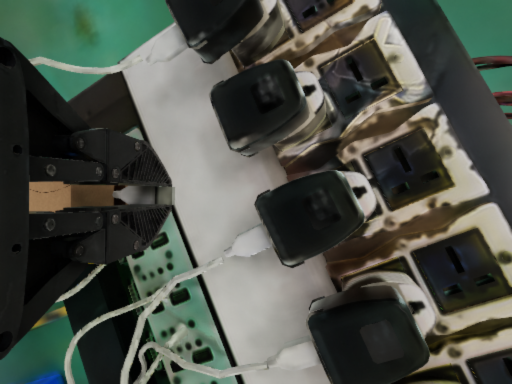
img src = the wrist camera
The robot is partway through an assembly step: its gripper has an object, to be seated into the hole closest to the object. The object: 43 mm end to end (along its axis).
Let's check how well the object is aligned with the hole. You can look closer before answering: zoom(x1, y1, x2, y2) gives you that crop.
zoom(100, 130, 210, 240)
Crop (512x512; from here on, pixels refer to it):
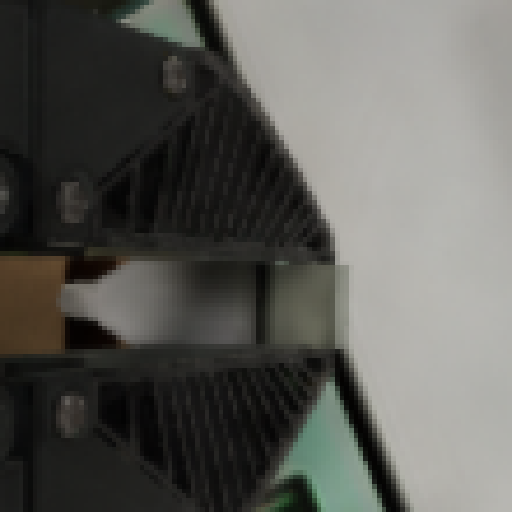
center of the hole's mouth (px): (92, 311)
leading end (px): (68, 299)
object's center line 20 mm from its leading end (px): (193, 303)
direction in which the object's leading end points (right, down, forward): [-0.99, -0.02, 0.14]
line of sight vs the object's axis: 55°
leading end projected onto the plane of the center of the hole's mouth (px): (48, 299)
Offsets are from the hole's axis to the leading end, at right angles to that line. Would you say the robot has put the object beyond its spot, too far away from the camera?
No
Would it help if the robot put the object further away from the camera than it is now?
Yes
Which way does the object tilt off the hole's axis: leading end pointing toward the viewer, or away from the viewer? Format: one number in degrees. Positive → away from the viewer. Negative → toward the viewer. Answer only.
-6
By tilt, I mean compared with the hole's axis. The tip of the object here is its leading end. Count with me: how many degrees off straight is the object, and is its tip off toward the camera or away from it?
6 degrees, toward the camera.
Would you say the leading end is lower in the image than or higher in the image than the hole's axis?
higher
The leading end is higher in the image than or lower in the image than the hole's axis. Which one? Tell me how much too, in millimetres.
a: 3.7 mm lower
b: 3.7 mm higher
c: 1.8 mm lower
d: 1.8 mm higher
d
